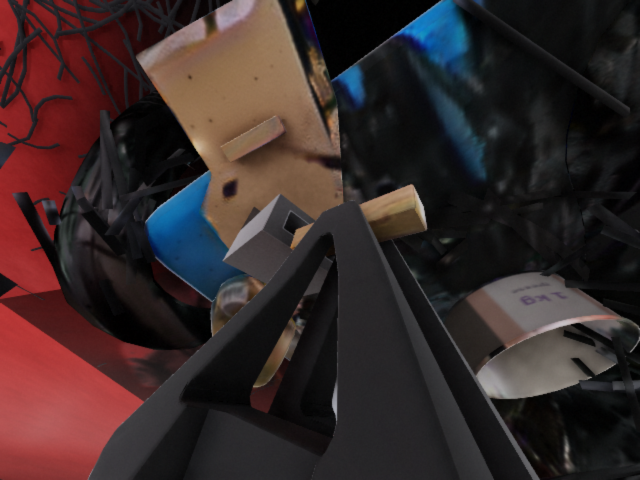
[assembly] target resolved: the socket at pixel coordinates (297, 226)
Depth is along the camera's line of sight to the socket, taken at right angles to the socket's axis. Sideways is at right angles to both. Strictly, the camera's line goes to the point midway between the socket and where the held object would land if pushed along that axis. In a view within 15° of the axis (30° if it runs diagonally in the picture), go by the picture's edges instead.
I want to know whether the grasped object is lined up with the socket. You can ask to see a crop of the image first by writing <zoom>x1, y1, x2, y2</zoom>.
<zoom>250, 160, 420, 330</zoom>
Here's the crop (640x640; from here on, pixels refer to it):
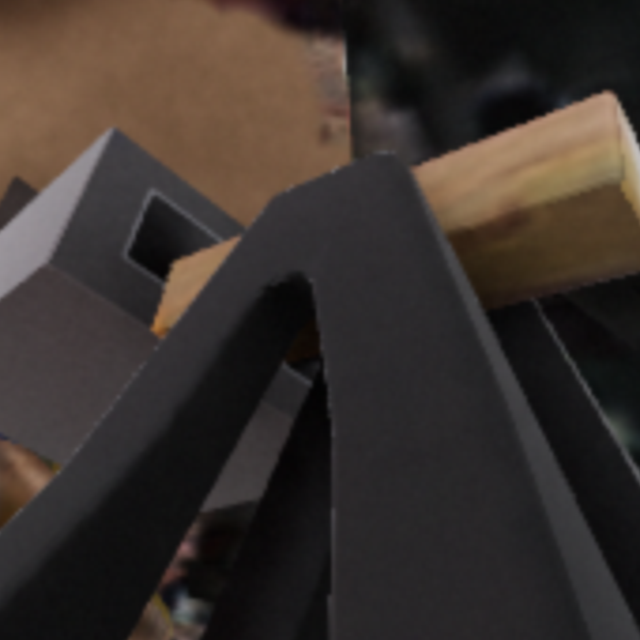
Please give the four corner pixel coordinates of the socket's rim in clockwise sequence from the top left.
(153, 192), (223, 244), (202, 308), (126, 256)
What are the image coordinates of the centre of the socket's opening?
(177, 249)
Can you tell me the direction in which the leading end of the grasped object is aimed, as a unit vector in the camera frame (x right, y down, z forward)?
[-0.78, 0.25, 0.58]
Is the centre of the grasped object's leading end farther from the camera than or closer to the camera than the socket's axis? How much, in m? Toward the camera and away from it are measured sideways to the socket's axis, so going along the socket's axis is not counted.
0.0091 m closer
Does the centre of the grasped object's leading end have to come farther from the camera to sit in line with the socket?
Yes
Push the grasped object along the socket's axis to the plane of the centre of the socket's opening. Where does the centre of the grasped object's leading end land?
(164, 336)
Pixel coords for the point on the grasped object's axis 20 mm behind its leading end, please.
(339, 274)
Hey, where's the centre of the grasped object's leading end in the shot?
(193, 321)
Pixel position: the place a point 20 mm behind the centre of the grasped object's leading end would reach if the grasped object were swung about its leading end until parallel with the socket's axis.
(315, 256)
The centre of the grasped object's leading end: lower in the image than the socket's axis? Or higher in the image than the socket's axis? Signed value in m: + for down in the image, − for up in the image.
0.0083
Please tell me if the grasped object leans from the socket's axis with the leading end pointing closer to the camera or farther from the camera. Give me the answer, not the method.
Closer
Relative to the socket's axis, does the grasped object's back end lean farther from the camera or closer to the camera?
Farther
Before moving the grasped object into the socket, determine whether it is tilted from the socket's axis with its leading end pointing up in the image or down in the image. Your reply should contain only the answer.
Up
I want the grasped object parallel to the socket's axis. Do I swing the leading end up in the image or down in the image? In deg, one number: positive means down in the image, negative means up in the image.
8
